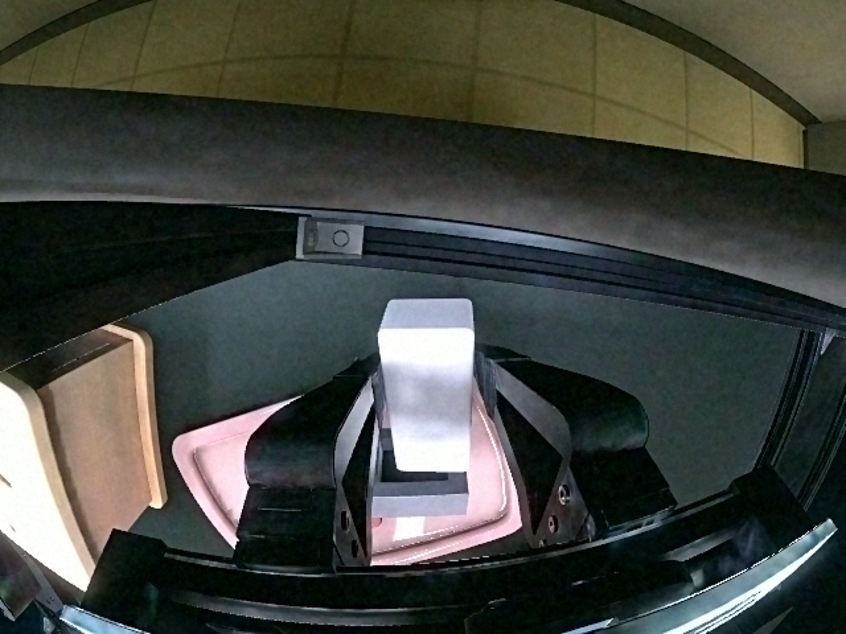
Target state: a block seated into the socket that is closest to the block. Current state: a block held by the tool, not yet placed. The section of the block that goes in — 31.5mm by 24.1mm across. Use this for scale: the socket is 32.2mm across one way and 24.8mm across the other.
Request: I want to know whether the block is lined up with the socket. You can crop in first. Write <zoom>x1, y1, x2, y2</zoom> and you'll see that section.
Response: <zoom>270, 230, 570, 530</zoom>
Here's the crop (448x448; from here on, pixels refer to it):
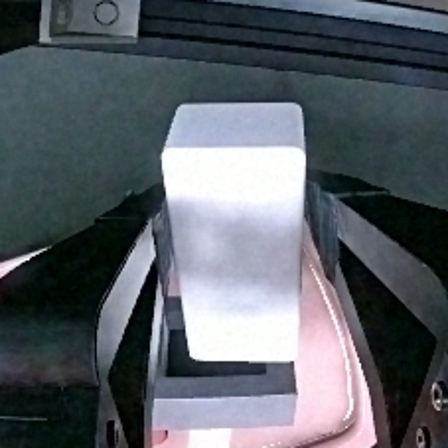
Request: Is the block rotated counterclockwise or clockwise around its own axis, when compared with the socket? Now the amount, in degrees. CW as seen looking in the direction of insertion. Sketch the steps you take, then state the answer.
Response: Across its leading end, its midline runs from (195, 331) to (296, 332)
Matched to the socket, that would run from (195, 334) to (295, 329)
So it's rolled about 5° clockwise
Answer: Clockwise, 5 degrees
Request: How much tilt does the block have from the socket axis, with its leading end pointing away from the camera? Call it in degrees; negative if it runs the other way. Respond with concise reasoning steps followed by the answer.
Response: If it were straight, the block would be seen about 33° from end-on
It's seen about 40° from end-on
Its back end leans 40 - 33 = 7° away from the camera, so its leading end points towards the camera
Answer: -7
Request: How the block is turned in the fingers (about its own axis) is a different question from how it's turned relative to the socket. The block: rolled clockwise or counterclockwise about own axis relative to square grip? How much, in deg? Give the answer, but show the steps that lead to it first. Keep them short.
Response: Across its leading end, its midline runs from (195, 331) to (296, 332)
Square in the fingers, that would run from (195, 336) to (295, 327)
So it's rolled about 8° clockwise
Answer: Clockwise, 8 degrees
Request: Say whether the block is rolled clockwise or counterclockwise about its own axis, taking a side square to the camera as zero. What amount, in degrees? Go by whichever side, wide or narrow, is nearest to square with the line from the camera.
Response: Clockwise, 5 degrees
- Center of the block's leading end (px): (245, 332)
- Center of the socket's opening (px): (214, 342)
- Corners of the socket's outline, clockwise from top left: (164, 311), (263, 308), (268, 374), (160, 377)
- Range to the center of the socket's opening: 18.0 cm
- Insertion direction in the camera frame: [0.04, 0.80, 0.60]
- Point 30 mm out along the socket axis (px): (207, 284)
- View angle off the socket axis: 32 degrees
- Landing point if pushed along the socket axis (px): (245, 340)
